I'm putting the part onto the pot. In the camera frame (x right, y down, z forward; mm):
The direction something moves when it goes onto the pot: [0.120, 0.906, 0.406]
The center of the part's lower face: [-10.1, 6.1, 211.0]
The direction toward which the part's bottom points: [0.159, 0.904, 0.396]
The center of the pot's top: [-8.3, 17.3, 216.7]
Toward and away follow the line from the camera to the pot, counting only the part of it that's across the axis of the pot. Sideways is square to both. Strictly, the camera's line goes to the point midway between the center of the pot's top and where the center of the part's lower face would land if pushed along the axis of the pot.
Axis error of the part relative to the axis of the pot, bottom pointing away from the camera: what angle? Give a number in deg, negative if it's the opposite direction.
-1
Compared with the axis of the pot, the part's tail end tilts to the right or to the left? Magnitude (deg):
Left, 2 degrees
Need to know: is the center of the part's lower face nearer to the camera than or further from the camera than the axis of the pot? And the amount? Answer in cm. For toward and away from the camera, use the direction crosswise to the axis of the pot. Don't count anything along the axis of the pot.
Nearer, 0.1 cm
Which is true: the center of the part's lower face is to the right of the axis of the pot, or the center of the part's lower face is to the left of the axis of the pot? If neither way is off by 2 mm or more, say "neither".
neither
